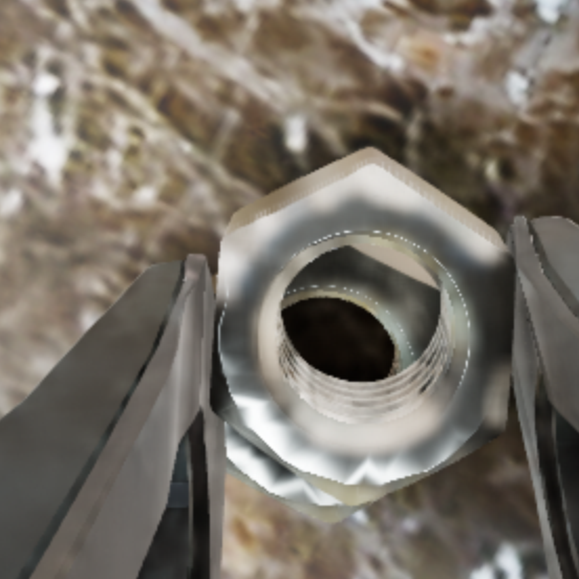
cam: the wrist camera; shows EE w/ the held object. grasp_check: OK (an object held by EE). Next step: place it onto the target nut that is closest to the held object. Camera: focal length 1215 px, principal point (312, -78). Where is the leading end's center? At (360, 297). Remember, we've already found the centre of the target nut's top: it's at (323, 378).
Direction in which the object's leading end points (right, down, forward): [0.02, 0.04, 1.00]
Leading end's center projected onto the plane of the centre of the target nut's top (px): (359, 287)
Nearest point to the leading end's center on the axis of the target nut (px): (322, 391)
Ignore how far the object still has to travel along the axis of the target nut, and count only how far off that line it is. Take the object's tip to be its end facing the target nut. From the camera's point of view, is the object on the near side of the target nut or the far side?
The near side.
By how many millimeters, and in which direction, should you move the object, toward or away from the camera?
8.3 mm away from the camera
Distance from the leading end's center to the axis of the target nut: 8.9 mm
